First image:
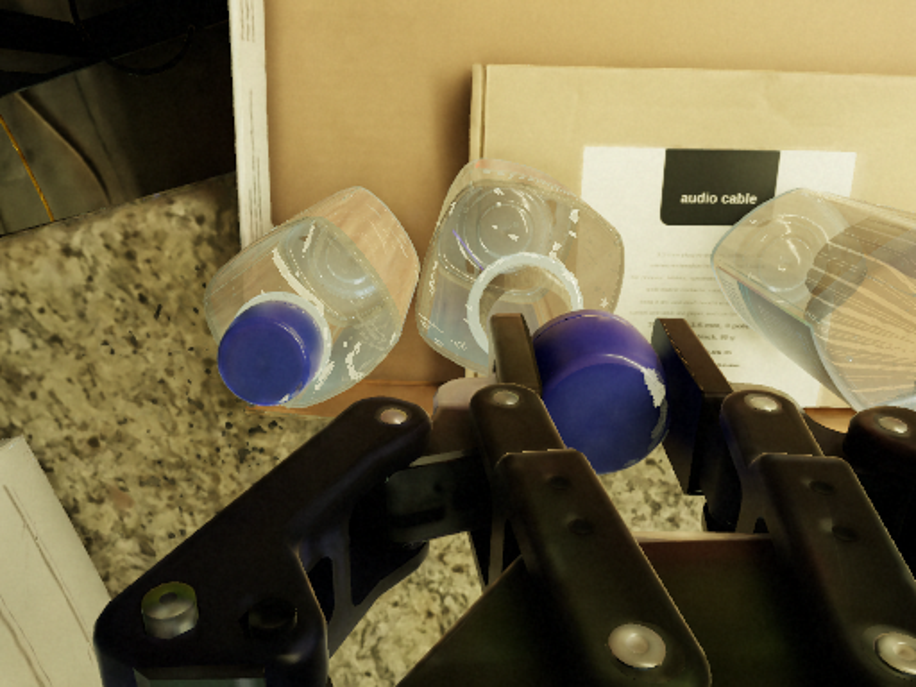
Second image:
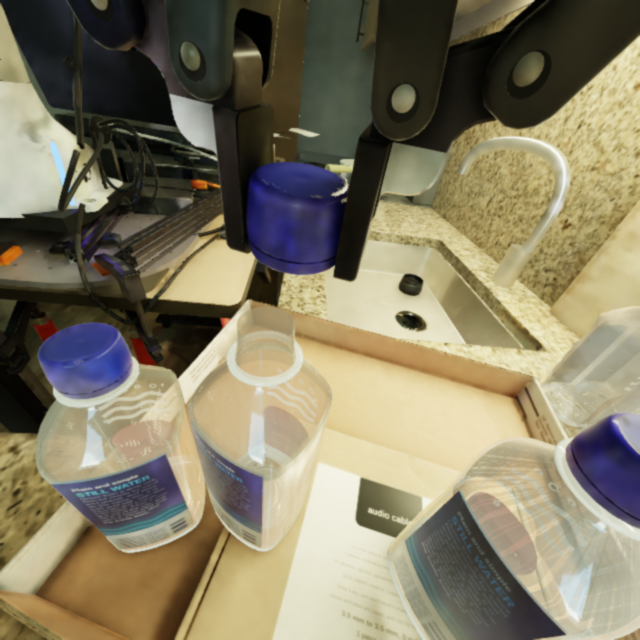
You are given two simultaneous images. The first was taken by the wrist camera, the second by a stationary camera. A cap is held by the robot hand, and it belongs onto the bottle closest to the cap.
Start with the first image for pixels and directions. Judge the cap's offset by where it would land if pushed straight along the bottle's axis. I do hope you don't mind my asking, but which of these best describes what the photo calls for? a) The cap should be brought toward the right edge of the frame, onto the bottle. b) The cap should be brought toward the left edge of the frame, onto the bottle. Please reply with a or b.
b
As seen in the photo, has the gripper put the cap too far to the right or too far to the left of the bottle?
It has put it too far to the right.
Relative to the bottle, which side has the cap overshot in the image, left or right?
Right
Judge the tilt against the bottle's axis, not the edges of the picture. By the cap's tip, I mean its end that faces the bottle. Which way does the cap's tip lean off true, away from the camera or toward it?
Toward
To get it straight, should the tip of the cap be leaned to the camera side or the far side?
Lean it 8.7° to the far side.
